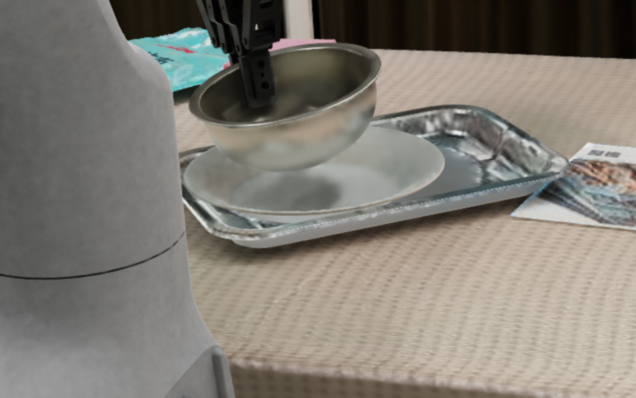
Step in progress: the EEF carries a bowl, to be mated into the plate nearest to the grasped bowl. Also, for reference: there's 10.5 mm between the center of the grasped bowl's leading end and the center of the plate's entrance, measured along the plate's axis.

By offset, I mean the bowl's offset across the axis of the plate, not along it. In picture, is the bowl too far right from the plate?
No
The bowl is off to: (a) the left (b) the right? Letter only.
a
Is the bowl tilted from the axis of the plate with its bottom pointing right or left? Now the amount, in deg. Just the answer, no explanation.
right, 9°
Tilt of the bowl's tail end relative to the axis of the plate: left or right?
left
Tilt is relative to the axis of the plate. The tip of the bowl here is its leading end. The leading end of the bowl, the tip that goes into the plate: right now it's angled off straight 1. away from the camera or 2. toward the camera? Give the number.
1
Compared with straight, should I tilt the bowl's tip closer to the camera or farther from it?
Closer to the camera.
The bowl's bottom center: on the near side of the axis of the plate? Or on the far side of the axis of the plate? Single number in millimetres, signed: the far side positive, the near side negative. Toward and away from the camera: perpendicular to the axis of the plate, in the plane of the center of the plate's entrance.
2.3
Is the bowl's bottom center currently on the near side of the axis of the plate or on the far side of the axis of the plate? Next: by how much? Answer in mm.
far side, 2.3 mm
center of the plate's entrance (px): (312, 166)
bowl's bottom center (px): (301, 151)
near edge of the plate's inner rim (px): (316, 209)
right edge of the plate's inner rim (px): (437, 156)
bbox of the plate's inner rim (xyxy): [190, 126, 437, 210]
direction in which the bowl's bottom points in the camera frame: [0.22, 0.89, 0.41]
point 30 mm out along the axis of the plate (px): (309, 125)
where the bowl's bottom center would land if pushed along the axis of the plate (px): (302, 165)
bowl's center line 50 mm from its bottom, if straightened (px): (296, 83)
